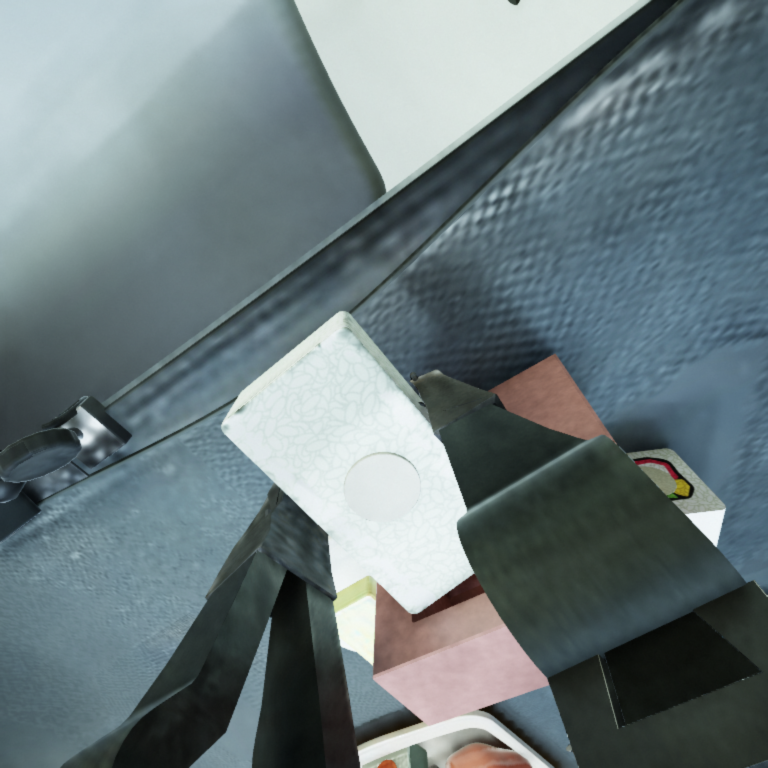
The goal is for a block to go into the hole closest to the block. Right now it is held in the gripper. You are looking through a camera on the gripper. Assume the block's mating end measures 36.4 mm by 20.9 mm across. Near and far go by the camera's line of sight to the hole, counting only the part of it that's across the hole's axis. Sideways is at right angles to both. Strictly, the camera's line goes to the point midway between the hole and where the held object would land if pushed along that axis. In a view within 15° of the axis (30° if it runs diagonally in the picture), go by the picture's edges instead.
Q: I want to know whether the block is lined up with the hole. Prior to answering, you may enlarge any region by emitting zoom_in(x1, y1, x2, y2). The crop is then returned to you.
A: zoom_in(180, 310, 620, 750)
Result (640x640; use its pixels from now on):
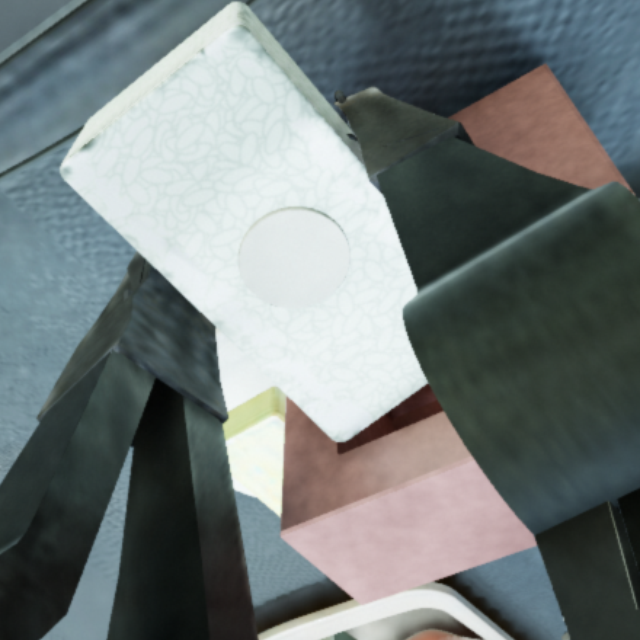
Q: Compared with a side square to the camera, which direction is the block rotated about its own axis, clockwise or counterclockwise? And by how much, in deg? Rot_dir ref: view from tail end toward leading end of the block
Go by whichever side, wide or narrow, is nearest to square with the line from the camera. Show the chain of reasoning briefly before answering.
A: Across its leading end, its midline runs from (332, 406) to (483, 297)
Square to the camera, that would run from (339, 423) to (471, 284)
So it's rolled about 16° clockwise
=> clockwise, 16°
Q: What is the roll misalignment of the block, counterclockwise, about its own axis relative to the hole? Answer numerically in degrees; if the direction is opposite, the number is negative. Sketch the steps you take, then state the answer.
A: Across its leading end, its midline runs from (332, 406) to (483, 297)
Matched to the hole, that would run from (332, 393) to (488, 308)
So it's rolled about 11° counterclockwise
=> 11
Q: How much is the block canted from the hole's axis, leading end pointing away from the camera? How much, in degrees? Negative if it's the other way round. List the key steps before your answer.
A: If it were straight, the block would be seen about 47° from end-on
It's seen about 54° from end-on
Its tail end leans 54 - 47 = 7° away from the camera, so its leading end points towards the camera
=> -7
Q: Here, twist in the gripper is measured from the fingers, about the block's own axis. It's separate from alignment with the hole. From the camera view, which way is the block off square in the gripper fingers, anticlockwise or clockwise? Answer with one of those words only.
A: anticlockwise
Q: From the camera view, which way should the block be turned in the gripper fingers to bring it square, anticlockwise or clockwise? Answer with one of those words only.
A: clockwise
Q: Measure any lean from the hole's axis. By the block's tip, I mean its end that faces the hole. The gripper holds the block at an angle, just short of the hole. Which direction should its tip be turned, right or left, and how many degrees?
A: Left, 2 degrees
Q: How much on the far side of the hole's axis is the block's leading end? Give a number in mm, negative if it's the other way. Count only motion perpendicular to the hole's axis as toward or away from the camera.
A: 2.1
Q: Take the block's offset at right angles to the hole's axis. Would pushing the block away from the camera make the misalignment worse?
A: Yes
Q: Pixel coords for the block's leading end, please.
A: (406, 352)
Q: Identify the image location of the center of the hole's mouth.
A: (420, 365)
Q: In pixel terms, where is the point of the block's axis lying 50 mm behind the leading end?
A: (231, 169)
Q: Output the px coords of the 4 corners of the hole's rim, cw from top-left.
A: (334, 357), (498, 280), (529, 374), (337, 455)
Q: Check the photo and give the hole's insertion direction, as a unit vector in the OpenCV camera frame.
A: [0.58, 0.72, 0.38]
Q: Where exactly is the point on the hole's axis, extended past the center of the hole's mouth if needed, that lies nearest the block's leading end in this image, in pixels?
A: (413, 357)
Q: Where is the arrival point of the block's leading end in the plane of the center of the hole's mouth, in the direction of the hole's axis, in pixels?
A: (413, 360)
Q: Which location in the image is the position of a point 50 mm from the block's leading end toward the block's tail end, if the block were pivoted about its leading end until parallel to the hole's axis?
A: (246, 170)
